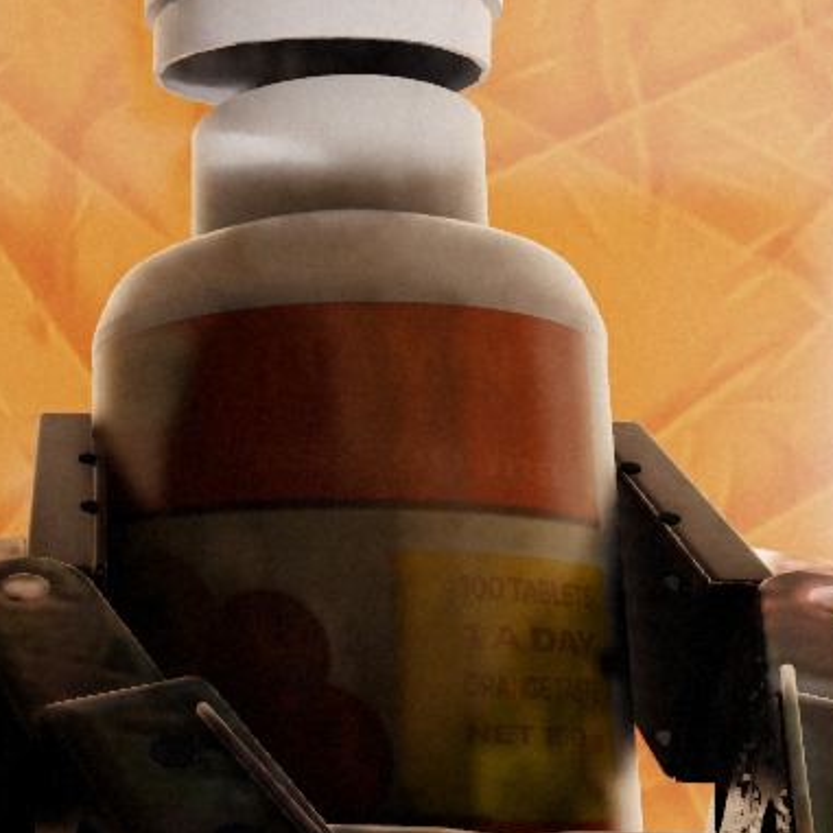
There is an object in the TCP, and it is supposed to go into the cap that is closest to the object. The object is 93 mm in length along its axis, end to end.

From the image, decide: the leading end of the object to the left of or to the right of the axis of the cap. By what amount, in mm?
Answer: right, 2.0 mm
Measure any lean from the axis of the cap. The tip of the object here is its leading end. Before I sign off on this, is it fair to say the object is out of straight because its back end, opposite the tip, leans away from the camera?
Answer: No
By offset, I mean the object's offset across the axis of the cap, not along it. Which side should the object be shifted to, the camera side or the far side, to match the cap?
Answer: The camera side, 4.4 mm.
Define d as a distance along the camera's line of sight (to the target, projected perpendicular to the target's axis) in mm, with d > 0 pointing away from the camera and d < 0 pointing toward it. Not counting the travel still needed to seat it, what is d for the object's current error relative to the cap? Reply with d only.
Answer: 4.4
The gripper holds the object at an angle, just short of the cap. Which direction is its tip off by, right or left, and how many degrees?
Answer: Left, 2.4 degrees
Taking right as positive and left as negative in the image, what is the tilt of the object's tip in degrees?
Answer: -2.4°
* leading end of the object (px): (334, 136)
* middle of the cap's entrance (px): (317, 78)
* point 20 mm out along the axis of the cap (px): (313, 254)
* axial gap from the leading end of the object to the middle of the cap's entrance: 5.8 mm
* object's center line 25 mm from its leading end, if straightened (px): (329, 352)
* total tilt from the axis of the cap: 12.3 degrees
